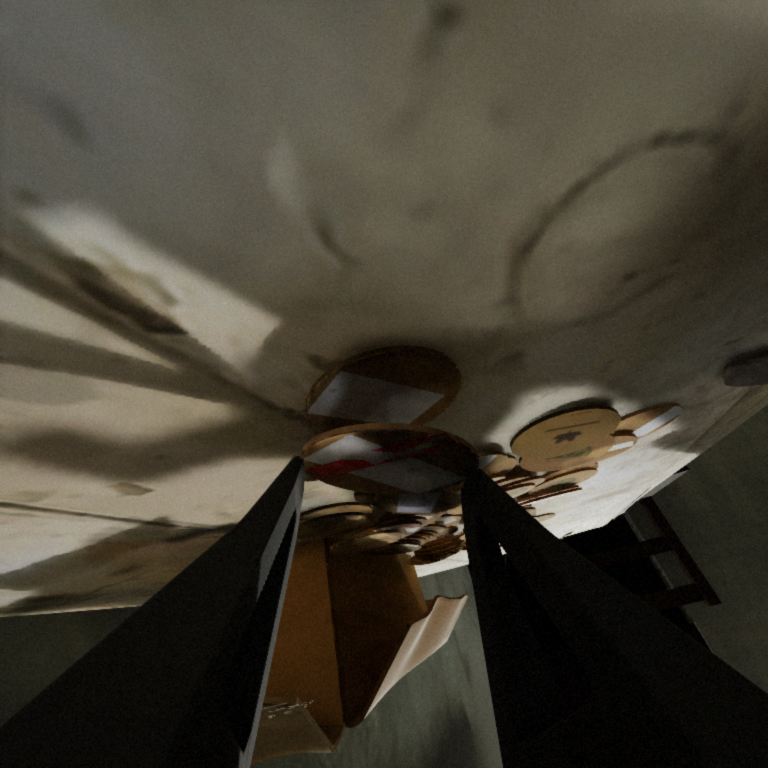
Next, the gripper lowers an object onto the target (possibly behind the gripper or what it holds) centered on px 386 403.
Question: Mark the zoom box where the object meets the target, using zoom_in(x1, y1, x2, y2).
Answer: zoom_in(280, 270, 640, 630)
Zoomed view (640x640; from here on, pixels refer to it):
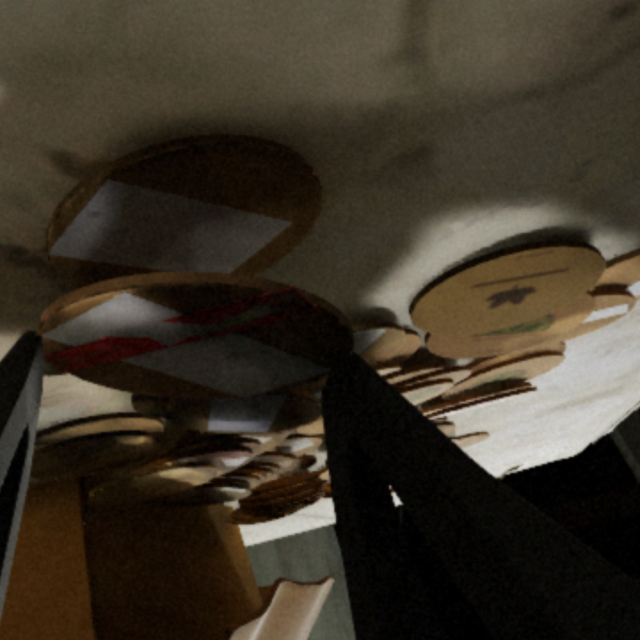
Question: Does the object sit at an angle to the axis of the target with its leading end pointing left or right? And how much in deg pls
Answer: Right, 13°
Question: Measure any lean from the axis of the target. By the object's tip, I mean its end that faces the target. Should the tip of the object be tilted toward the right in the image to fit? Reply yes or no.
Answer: no
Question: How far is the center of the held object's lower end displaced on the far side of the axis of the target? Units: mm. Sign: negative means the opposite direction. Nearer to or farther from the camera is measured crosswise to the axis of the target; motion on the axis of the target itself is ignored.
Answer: 0.9
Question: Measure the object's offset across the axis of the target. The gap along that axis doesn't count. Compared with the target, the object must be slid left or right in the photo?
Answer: Right
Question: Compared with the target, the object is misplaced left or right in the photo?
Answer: Left
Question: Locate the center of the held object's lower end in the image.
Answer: (194, 343)
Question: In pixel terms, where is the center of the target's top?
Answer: (188, 237)
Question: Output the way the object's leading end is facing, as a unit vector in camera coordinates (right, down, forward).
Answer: [0.03, -0.82, 0.56]
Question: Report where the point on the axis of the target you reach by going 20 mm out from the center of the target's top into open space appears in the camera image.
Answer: (211, 329)
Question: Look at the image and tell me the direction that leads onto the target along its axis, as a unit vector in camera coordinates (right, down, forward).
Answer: [-0.21, -0.80, 0.57]
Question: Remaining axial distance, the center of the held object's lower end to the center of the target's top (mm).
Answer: 21.5 mm
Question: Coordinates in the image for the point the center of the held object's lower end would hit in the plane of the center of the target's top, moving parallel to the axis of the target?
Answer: (171, 244)
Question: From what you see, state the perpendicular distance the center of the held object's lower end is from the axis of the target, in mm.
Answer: 3.8 mm
